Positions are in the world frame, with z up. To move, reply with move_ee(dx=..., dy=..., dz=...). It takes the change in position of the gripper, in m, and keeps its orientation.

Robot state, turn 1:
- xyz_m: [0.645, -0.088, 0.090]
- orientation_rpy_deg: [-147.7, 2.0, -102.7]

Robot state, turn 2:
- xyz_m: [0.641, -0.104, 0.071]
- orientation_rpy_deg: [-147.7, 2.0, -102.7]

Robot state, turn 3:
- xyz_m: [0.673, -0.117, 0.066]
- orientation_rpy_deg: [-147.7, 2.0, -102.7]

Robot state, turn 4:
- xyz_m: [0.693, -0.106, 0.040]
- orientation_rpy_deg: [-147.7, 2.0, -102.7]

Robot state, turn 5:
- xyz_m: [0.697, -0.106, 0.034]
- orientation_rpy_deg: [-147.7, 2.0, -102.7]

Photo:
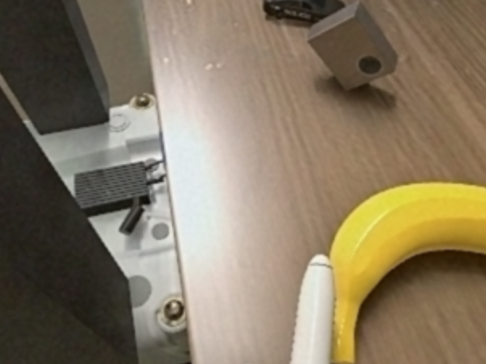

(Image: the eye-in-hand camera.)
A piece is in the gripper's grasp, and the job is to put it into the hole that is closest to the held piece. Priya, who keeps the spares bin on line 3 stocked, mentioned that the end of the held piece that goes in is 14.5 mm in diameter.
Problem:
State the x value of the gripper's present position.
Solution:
0.697
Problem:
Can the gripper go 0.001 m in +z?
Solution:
move_ee(dx=0.000, dy=0.000, dz=0.001)
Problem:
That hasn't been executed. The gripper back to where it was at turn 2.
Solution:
move_ee(dx=-0.056, dy=0.002, dz=0.037)
